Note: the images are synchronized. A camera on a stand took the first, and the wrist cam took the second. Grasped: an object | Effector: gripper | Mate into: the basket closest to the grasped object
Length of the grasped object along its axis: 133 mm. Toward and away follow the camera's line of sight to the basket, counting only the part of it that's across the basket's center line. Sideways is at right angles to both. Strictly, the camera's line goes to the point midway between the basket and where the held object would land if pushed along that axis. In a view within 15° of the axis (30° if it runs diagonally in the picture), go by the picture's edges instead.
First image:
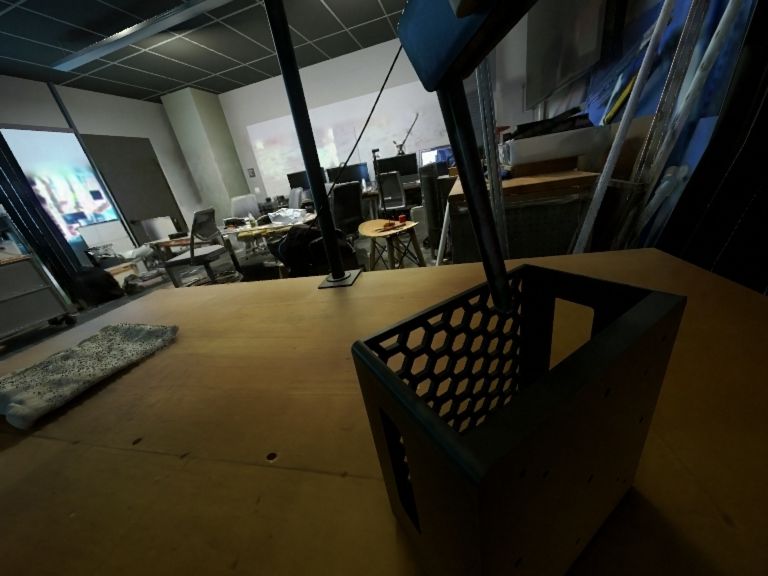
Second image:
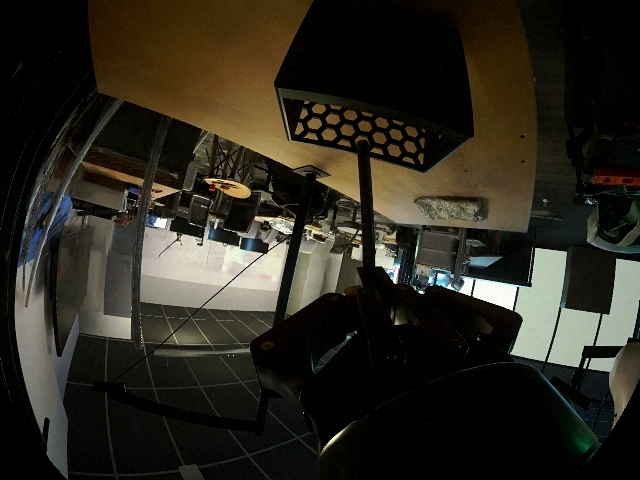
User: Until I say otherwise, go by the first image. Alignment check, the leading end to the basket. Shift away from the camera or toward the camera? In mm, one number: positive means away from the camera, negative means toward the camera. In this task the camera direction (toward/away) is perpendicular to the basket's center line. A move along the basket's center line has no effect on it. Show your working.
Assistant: The first image: leading end at (504, 308), basket at (507, 316)
The second image: leading end at (362, 141), basket at (366, 137)
Let g be the gap along the axis, d the offset away from the first image's camera, and s the offset to the right in the first image
s ≈ -1.4 mm
In the first image it looks 4.2 mm out along the axis: 0.86 g + 0.5 d = 4.2
In the second image it looks -2.8 mm across the axis (right is positive): -0.86 d - 0.51 s = -2.8
Solving: g = 2.5 mm, d = 4.1 mm
So: -4.1

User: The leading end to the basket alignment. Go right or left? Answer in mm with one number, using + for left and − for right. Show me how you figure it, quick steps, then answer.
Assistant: Leading end at (504, 308), basket at (507, 316)
Gap along the axis ≈ 2.4 mm
Pushed straight in, it lands at (504, 312)
Its miss has a component of 3.1 px left
Scale that way ≈ 2.29 px/mm
Offset = 3.1 / 2.29 = 1.4 mm
So: -1.4

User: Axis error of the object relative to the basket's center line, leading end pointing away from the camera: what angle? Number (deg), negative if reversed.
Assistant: 9

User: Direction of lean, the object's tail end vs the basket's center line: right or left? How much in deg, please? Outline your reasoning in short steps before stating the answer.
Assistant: Leading end at (504, 308)
50 mm back along its center line: (480, 211)
If it were straight, that would be at (505, 201)
The difference has a component of 23.9 px left
At about 2.65 px/mm, that's 23.9 / 2.65 = 9.0 mm
Its tail end leans asin(9.0 / 50) = 10° that way, so its leading end points right
So: 10 degrees left
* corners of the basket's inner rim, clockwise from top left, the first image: (362, 342), (527, 265), (654, 291), (462, 438)
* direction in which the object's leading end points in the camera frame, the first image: [0.38, 0.81, 0.44]
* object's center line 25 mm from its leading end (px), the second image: (364, 171)
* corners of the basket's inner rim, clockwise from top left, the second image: (282, 97), (460, 142), (424, 171), (291, 140)
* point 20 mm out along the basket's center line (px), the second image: (362, 160)
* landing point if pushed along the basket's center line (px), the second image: (362, 138)

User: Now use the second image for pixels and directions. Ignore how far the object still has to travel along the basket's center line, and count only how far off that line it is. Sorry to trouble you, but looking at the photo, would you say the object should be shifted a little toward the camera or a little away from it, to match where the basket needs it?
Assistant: toward

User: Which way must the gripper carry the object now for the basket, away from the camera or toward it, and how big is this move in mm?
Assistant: Toward the camera, 3.3 mm.
